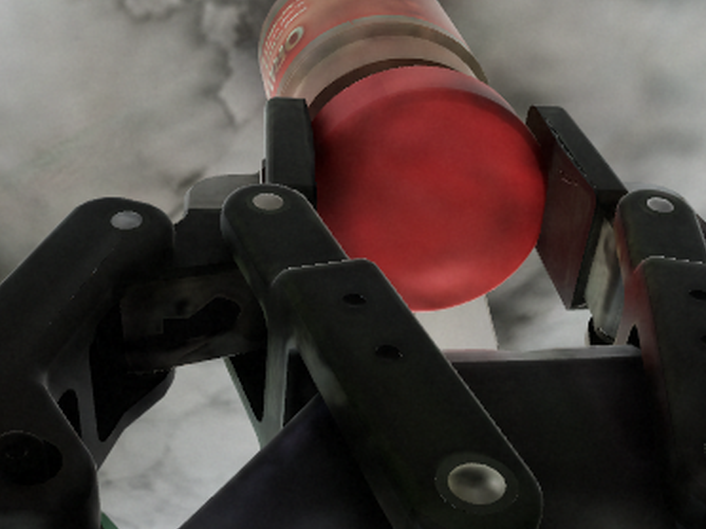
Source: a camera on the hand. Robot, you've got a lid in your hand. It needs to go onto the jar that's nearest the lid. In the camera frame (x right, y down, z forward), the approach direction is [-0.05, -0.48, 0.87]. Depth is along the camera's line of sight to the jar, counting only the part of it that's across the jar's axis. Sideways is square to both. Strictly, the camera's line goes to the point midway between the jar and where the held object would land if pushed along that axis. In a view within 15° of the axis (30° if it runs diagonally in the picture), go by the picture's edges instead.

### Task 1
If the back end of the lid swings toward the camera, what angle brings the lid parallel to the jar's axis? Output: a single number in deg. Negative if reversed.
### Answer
-6

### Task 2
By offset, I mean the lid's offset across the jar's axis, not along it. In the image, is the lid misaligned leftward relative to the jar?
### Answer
No

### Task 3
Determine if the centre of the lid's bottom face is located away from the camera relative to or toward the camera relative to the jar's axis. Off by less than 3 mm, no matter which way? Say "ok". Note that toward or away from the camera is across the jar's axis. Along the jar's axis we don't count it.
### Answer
ok
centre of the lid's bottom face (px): [414, 179]
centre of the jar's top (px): [399, 153]
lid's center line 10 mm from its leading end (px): [424, 205]
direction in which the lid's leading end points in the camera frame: [-0.03, -0.39, 0.92]
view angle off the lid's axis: 29°

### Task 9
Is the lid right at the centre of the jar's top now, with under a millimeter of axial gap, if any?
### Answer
no
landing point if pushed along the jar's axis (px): [403, 149]
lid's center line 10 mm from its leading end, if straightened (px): [425, 210]
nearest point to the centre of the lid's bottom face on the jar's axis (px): [409, 183]
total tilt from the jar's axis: 6°
